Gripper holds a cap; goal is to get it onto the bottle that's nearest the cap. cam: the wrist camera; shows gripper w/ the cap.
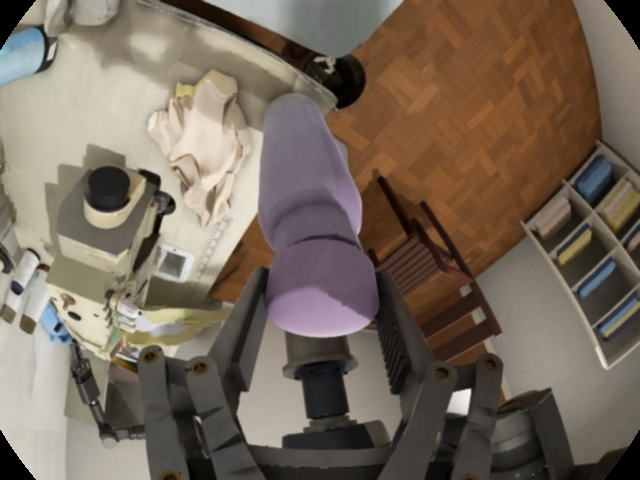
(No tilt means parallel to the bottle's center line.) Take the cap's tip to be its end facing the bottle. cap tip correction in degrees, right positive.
-9
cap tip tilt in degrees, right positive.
9
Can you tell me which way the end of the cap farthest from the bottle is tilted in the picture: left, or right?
Left
